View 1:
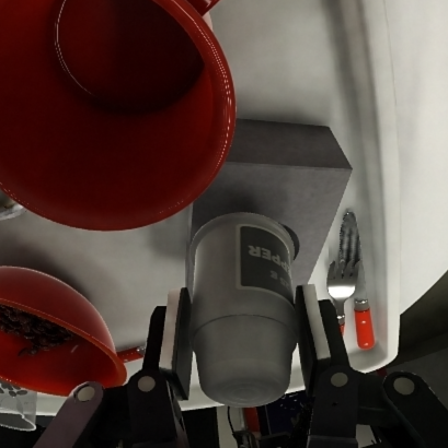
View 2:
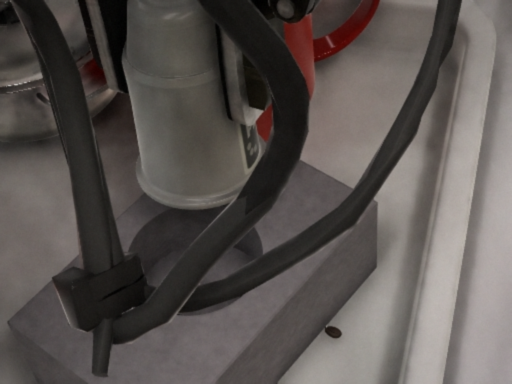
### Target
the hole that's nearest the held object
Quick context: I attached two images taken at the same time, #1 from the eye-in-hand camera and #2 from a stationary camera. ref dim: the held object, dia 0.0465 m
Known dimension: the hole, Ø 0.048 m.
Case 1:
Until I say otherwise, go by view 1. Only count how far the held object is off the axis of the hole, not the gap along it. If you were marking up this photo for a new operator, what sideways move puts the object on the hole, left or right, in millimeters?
Right, 6.1 mm
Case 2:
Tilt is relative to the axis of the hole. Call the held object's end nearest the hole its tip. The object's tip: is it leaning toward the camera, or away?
away
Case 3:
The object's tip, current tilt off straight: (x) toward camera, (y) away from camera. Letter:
y
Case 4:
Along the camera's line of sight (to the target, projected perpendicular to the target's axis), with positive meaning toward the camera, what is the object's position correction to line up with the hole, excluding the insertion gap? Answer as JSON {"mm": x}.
{"mm": -24.3}
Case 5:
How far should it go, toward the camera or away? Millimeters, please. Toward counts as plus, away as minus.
-24.3 mm
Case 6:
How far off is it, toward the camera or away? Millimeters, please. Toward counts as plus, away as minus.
+24.3 mm
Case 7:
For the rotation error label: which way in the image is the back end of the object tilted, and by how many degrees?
Left, 4°
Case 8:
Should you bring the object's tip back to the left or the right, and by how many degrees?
The left, 4°
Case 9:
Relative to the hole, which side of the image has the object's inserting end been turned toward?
Right
